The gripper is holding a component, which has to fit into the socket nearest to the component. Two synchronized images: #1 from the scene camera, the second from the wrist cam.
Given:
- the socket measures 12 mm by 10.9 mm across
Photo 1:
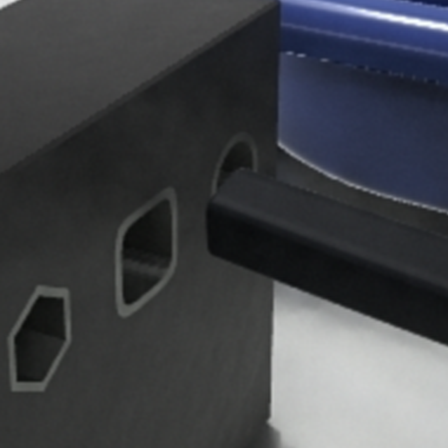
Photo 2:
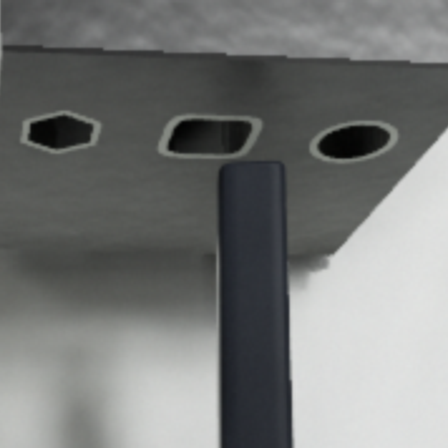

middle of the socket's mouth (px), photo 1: (147, 252)
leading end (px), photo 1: (221, 210)
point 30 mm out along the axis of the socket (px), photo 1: (379, 314)
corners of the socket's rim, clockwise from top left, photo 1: (120, 232), (171, 192), (172, 270), (122, 313)
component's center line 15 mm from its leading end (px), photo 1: (337, 247)
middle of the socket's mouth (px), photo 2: (209, 137)
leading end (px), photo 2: (250, 170)
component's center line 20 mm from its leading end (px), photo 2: (252, 306)
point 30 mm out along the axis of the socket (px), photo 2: (215, 330)
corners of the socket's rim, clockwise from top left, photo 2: (178, 118), (257, 121), (238, 155), (163, 153)
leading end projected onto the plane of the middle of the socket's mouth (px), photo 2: (248, 120)
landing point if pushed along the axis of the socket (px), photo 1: (166, 196)
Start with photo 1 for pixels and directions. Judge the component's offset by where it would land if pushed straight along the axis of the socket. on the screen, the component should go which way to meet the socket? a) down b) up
a
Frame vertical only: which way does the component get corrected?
Toward the bottom
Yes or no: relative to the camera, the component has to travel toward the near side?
Yes
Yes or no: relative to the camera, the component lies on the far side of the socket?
Yes
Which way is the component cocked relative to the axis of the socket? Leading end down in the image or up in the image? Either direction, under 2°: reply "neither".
up
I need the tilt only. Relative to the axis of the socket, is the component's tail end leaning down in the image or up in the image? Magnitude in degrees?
4° down
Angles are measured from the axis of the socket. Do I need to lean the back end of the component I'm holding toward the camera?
Yes.
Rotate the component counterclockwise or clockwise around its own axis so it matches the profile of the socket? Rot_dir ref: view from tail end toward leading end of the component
clockwise
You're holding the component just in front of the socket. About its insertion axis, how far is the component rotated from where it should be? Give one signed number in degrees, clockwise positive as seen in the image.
-9°
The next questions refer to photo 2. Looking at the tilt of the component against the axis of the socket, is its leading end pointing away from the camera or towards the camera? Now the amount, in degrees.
5° towards
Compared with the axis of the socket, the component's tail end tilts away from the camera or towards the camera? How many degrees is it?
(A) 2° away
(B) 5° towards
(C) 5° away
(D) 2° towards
C
